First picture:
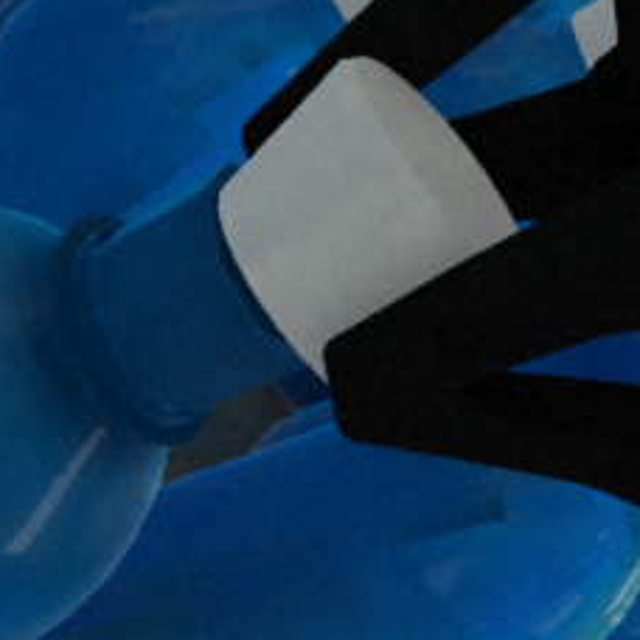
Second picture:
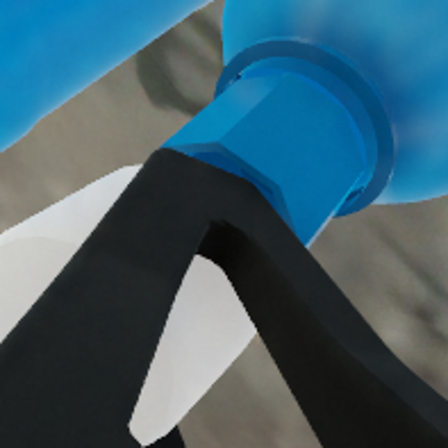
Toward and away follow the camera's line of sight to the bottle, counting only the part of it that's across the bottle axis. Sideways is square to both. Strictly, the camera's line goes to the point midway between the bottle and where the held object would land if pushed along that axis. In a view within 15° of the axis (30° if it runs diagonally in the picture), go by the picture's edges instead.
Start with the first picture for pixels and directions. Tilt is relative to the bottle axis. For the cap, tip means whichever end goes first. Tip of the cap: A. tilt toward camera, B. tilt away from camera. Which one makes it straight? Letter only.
B

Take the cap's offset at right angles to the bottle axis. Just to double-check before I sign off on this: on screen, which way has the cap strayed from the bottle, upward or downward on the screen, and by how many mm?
Downward, 5.2 mm

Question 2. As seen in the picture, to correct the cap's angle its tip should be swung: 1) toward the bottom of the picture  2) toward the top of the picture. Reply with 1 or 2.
2

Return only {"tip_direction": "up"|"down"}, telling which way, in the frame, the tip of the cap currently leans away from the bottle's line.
{"tip_direction": "down"}

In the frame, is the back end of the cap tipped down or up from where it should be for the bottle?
up

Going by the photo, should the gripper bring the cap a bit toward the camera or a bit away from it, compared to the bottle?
A bit away from the camera, 5.4 mm.

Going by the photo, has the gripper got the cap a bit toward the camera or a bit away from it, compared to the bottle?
A bit toward the camera, 5.4 mm.

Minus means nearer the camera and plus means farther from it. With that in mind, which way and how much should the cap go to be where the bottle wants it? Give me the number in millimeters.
+5.4 mm
